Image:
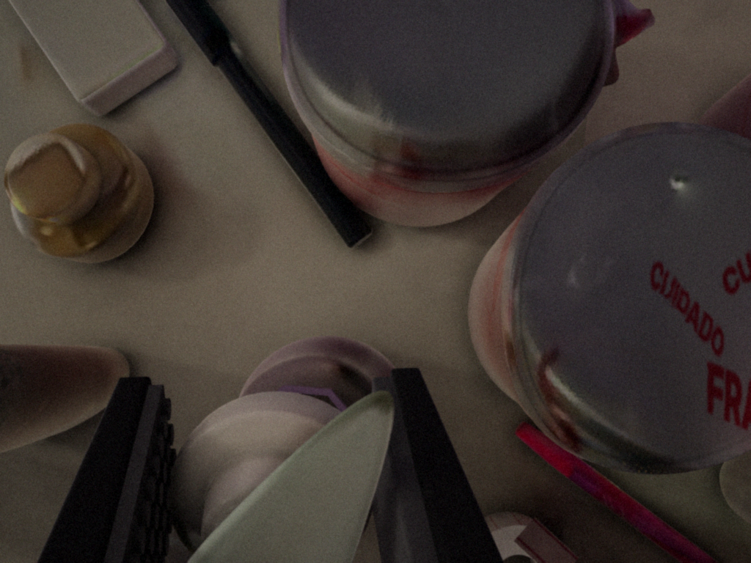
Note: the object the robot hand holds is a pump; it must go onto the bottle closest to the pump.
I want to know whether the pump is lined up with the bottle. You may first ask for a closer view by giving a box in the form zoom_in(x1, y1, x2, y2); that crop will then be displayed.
zoom_in(170, 293, 440, 563)
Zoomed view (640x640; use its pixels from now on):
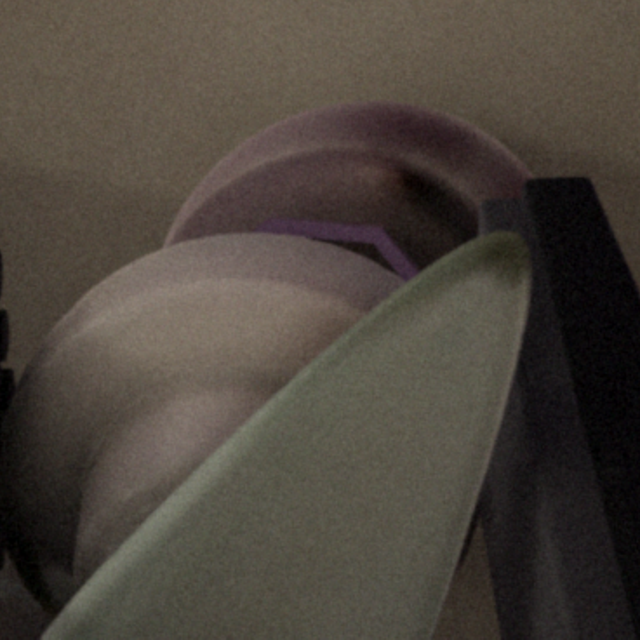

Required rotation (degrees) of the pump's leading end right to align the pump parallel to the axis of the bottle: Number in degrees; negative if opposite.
5

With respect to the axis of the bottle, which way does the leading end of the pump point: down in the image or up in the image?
Up

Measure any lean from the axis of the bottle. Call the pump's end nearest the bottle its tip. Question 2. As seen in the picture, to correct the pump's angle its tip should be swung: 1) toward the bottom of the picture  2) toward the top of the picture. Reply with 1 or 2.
1

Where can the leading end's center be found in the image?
[256, 433]

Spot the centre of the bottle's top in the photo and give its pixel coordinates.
[311, 363]

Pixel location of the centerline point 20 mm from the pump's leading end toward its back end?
[239, 629]

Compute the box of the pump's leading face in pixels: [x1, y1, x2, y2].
[22, 224, 484, 627]

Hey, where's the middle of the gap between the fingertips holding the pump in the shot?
[247, 334]

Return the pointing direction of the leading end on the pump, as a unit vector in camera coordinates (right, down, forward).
[-0.09, -0.29, 0.95]

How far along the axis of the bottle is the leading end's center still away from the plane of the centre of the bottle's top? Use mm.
Hard to tell when looking along the axis: roughly 33 to 49 mm. A side view would help.

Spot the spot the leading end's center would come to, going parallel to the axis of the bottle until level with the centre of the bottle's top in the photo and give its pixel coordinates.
[310, 361]

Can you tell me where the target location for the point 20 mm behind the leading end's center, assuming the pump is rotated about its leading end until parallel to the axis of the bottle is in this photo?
[207, 497]

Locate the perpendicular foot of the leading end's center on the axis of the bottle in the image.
[258, 436]

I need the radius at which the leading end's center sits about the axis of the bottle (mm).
0.2 mm
